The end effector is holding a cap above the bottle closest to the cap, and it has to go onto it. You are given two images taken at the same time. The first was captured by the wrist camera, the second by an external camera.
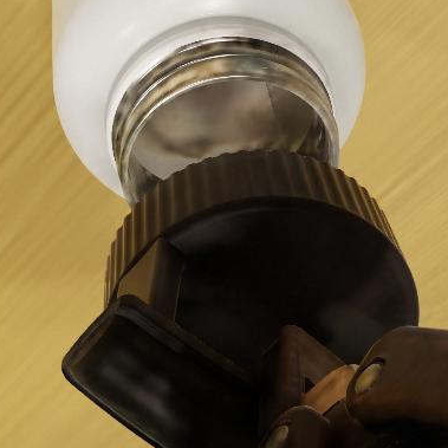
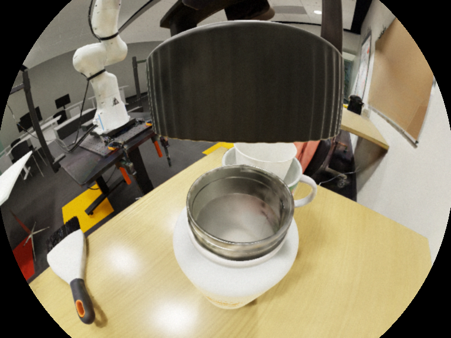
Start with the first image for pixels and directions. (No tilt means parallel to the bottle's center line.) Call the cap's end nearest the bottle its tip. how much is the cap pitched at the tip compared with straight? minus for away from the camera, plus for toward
-11°

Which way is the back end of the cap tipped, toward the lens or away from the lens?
Toward the lens
